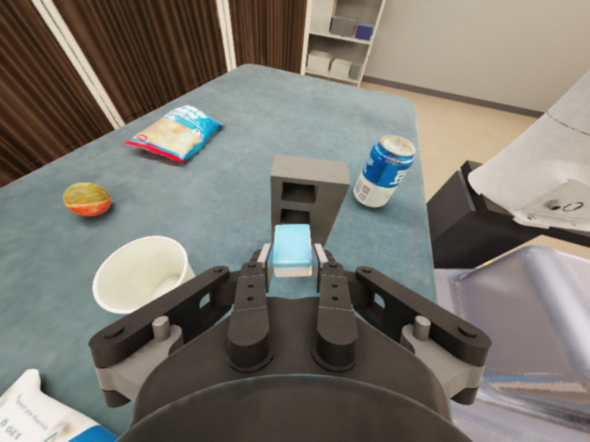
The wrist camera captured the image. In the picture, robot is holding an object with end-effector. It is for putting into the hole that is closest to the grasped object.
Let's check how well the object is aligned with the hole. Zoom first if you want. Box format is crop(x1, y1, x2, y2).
crop(250, 180, 360, 290)
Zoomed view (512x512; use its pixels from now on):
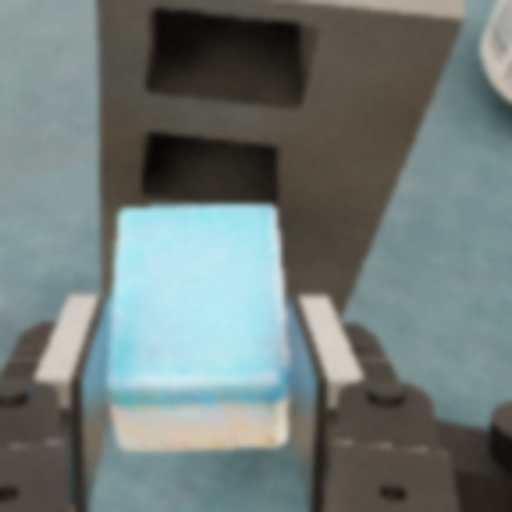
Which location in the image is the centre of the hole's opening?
[212, 172]
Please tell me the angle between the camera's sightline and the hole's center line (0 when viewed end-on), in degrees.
51
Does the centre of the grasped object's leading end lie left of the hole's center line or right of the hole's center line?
Left
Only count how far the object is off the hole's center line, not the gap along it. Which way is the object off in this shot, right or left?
It's off to the left.
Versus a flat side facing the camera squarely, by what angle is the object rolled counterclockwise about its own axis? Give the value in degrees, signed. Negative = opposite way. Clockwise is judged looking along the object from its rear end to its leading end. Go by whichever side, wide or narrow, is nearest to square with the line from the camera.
2
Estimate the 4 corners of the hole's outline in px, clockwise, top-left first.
[143, 131], [291, 147], [275, 210], [140, 195]
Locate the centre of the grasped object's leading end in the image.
[199, 239]
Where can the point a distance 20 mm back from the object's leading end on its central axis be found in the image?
[199, 316]
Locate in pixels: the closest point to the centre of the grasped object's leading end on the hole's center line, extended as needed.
[206, 250]
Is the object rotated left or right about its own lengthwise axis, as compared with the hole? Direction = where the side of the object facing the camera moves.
Left
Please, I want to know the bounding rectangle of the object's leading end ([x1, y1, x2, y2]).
[119, 199, 275, 275]
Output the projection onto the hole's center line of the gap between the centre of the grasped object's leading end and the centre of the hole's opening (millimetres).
21.4
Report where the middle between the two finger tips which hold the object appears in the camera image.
[198, 362]
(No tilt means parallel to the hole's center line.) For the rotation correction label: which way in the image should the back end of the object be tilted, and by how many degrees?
Left, 4°
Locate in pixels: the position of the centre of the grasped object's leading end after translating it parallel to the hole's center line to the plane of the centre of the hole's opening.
[205, 160]
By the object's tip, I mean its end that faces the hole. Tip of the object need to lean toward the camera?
Yes
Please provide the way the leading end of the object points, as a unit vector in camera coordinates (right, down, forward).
[-0.01, -0.71, 0.71]
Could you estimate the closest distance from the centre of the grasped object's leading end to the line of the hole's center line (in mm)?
4.5
